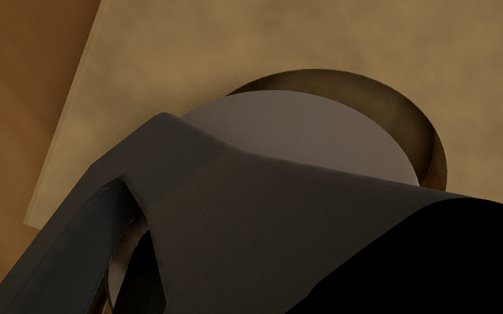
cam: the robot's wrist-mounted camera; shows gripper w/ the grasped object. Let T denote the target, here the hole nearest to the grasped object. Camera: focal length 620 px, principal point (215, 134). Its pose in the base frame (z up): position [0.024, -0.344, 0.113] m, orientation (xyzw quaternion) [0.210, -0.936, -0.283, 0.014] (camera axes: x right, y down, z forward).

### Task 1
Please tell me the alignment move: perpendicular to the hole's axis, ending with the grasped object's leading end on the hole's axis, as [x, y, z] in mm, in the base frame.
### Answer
[-6.7, -0.4, 0.0]
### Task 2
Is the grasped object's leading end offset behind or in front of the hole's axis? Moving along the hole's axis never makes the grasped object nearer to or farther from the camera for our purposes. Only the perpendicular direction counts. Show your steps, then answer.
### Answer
Leading end at (273, 215), hole at (310, 186)
Gap along the axis ≈ 11.1 mm
Pushed straight in, it lands at (274, 173)
Its miss has a component of 13.3 px toward the viewer
Scale that way ≈ 4.68 px/mm
Offset = 13.3 / 4.68 = 2.8 mm
Answer: in front
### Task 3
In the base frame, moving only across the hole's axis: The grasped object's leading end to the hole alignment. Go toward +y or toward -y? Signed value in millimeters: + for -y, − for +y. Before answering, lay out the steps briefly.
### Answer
Move to the right ≈ 6.1 mm, along [-0.88, -0.47, 0.00]
Move away from the viewer ≈ 2.8 mm, along [-0.47, 0.88, 0.00]
y: 6.1 × -0.47 + 2.8 × 0.88 = -0.4 mm
Answer: 0.4
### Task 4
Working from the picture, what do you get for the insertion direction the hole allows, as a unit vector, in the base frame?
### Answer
[0.00, 0.00, -1.00]
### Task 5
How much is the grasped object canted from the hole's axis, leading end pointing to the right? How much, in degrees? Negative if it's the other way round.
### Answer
0
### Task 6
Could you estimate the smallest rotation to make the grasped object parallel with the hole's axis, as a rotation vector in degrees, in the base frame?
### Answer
[-1, -1, 0]
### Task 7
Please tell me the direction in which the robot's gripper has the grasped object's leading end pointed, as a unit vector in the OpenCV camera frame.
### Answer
[0.10, -0.52, 0.85]
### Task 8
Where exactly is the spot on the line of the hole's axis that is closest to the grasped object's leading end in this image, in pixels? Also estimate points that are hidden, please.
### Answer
(312, 229)
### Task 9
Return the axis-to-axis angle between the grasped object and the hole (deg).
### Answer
1 deg
